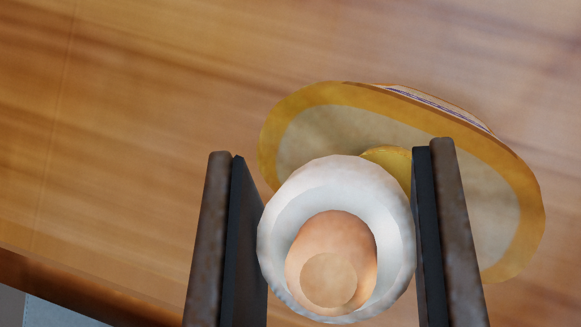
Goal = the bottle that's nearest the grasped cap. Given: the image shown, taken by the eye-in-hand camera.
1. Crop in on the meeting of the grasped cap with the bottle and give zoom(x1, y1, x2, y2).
zoom(170, 17, 480, 327)
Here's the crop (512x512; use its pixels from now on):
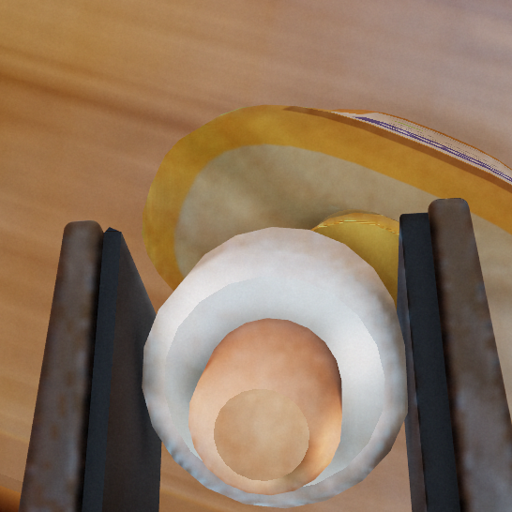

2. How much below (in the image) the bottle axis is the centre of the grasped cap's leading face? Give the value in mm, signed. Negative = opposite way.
+2.9

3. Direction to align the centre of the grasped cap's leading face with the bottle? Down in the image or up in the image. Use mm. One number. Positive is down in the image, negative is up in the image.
-2.9

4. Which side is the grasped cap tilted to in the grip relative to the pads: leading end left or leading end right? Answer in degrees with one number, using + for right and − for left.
+0.3

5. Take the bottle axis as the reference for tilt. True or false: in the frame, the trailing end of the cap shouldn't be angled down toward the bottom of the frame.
True

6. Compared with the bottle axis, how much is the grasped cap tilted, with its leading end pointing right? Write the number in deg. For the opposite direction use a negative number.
-6.1

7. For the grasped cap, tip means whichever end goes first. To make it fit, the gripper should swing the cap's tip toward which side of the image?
Right

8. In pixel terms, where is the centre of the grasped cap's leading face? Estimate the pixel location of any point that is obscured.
(282, 343)

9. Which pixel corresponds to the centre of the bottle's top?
(351, 313)

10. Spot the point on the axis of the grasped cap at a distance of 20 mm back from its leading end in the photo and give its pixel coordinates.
(272, 387)

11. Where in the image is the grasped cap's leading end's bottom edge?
(281, 457)

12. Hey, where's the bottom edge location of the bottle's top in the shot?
(349, 403)

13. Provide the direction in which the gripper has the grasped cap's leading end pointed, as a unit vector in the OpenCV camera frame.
[0.14, -0.15, 0.98]

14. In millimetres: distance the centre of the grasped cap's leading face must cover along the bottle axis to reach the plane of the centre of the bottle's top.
Hard to tell from nearly end-on: probably 1 to 17 mm. A look from the side would help.

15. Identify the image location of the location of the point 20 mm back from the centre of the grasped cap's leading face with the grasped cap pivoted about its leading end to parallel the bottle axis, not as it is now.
(253, 381)

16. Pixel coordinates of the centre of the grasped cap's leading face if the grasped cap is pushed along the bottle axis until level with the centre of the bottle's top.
(291, 331)
